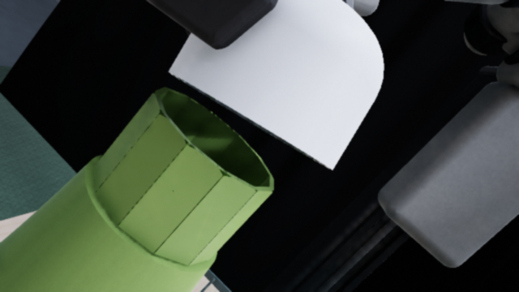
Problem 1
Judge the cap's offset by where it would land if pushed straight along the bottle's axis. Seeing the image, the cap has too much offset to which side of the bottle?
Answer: The right

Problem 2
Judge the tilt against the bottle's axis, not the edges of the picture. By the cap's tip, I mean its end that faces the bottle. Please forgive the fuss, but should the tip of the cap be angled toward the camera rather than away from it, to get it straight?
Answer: No

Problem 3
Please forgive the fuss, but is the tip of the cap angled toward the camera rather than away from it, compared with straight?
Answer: Yes

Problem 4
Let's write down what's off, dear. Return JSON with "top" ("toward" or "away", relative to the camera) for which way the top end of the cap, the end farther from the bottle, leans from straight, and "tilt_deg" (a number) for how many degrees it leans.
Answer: {"top": "away", "tilt_deg": 10.7}

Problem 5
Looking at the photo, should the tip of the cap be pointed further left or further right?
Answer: It should be pointed further left.

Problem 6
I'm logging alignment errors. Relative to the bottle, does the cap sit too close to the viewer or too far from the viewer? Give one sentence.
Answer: It sits too close to the viewer.
